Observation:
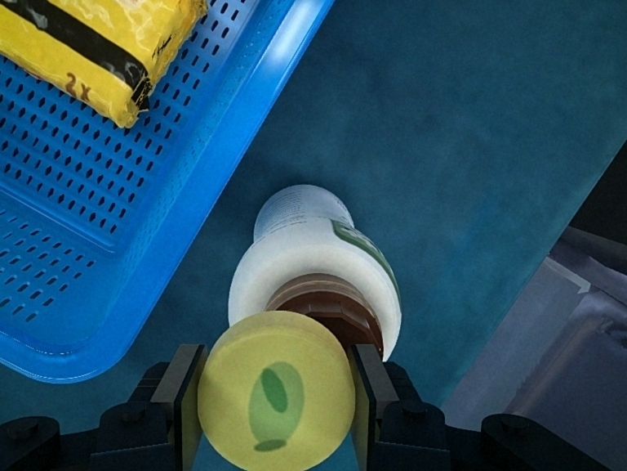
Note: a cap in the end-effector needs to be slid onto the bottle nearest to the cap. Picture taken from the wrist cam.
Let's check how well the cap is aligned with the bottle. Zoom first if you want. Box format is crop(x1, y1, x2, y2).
crop(110, 131, 450, 471)
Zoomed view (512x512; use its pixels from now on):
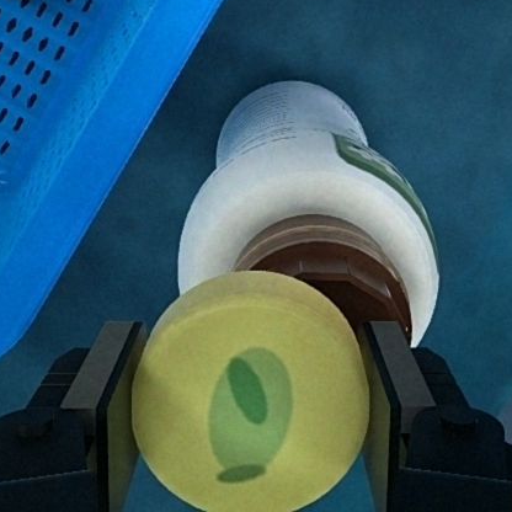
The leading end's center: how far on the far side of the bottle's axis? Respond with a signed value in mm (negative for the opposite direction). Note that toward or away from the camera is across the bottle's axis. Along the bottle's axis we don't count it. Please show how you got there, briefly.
Leading end at (252, 373), bottle at (321, 357)
Gap along the axis ≈ 3.8 mm
Pushed straight on, it lands at (253, 364)
Its miss has a component of 2.6 px away from the camera
Scale that way ≈ 5.04 px/mm
Offset = 2.6 / 5.04 = 0.5 mm
Final answer: +0.5
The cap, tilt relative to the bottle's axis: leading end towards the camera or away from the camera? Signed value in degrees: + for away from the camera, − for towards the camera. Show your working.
If it were straight, the cap would be seen about 25° from end-on
It's seen about 24° from end-on
Its rear end leans 25 - 24 = 1° towards the camera, so its leading end points away from the camera
Final answer: +1
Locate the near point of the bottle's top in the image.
(317, 270)
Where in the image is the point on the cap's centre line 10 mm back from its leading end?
(251, 398)
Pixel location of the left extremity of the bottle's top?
(230, 363)
